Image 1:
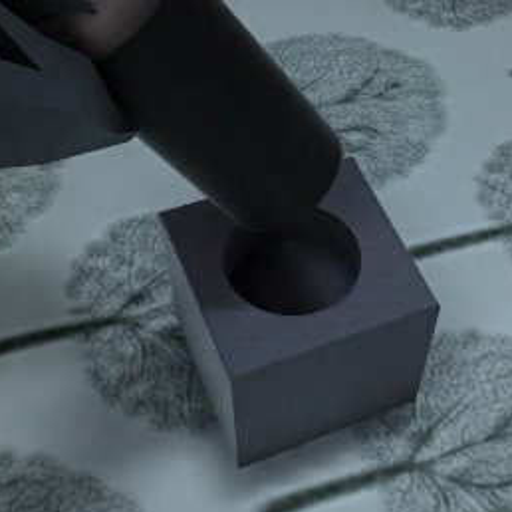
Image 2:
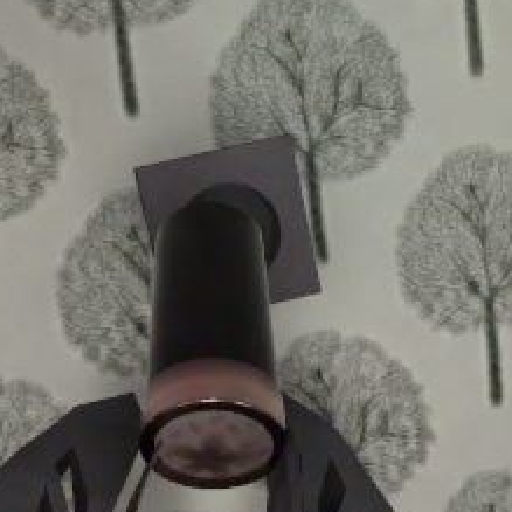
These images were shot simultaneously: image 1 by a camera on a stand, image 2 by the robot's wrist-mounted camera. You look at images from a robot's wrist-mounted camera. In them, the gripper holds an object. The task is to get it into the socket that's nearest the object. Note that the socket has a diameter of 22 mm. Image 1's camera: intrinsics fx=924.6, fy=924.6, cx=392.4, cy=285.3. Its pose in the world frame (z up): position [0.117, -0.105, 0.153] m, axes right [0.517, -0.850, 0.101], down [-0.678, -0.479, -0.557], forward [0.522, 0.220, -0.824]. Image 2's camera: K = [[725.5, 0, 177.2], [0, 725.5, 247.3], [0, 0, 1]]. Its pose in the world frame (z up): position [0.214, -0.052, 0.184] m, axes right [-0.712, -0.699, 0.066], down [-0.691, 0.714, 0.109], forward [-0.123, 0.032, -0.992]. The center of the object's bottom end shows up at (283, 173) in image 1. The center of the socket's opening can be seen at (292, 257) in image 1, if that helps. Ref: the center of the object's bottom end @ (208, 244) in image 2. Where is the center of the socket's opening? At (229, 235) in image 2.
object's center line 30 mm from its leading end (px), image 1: (151, 43)
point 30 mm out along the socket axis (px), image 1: (295, 125)
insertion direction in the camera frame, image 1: [-0.10, 0.56, 0.82]
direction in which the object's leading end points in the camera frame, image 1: [0.46, 0.45, 0.76]
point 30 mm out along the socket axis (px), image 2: (253, 251)
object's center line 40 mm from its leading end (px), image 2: (212, 414)
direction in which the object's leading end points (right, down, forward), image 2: [0.02, -0.63, 0.77]
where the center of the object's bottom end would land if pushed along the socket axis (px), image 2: (201, 237)
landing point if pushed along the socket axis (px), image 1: (283, 228)
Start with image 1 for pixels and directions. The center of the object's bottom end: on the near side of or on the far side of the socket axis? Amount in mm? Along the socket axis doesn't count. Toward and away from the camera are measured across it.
far side, 6 mm
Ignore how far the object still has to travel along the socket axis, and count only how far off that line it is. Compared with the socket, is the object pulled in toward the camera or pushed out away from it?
Pushed out
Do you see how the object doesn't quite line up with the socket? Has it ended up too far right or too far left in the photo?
It's ended up too far left.
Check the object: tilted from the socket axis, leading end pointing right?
yes
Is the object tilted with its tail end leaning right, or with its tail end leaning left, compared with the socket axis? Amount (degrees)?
left, 33°
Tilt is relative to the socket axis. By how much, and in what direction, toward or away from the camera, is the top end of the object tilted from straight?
2° toward the camera
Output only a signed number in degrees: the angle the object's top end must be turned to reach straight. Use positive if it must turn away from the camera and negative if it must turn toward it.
2
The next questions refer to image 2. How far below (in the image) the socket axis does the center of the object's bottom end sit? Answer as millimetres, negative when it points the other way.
1
